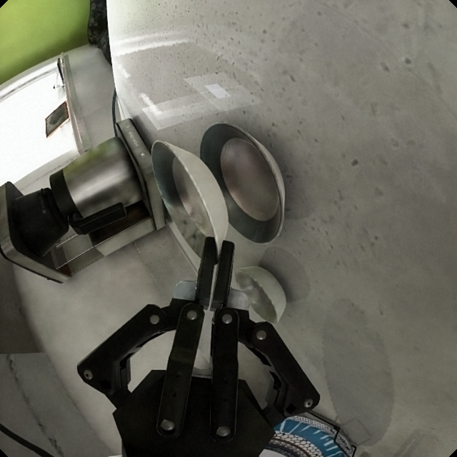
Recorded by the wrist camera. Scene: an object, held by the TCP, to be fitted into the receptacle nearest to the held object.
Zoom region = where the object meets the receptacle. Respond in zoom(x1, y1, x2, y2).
zoom(120, 60, 340, 280)
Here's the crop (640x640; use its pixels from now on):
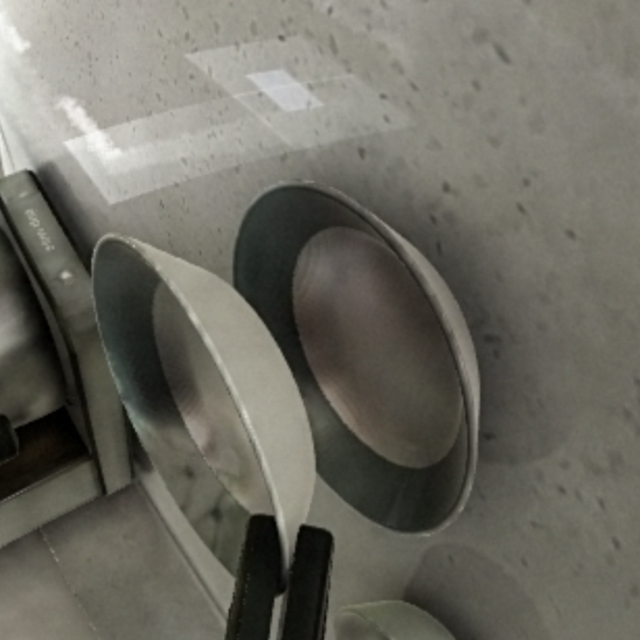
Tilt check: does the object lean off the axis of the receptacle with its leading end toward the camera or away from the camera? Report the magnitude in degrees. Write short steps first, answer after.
If it were straight, the object would be seen about 69° from end-on
It's seen about 69° from end-on
Its back end leans 69 - 69 = 0°
So: 0°
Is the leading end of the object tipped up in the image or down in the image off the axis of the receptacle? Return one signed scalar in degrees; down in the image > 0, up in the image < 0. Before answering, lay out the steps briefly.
Leading end at [248, 389]
20 mm back along its center line: [172, 424]
If it were straight, that would be at [173, 425]
The difference has a component of 0.8 px up in the image
At about 4.44 px/mm, that's 0.8 / 4.44 = 0.2 mm
Its back end leans asin(0.2 / 20) = 1° that way, so its leading end points down in the image
So: 1
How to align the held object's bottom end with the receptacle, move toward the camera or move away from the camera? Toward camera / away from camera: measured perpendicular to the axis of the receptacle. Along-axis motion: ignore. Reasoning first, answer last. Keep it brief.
Leading end at [248, 389], receptacle at [332, 368]
Gap along the axis ≈ 18.5 mm
Pushed straight in, it lands at [311, 359]
Its miss has a component of 14.7 px away from the camera
Scale that way ≈ 1.95 px/mm
Offset = 14.7 / 1.95 = 7.5 mm
So: Toward
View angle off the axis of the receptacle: 61°
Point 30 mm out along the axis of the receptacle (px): [222, 421]
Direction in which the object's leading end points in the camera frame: [0.81, -0.45, 0.38]
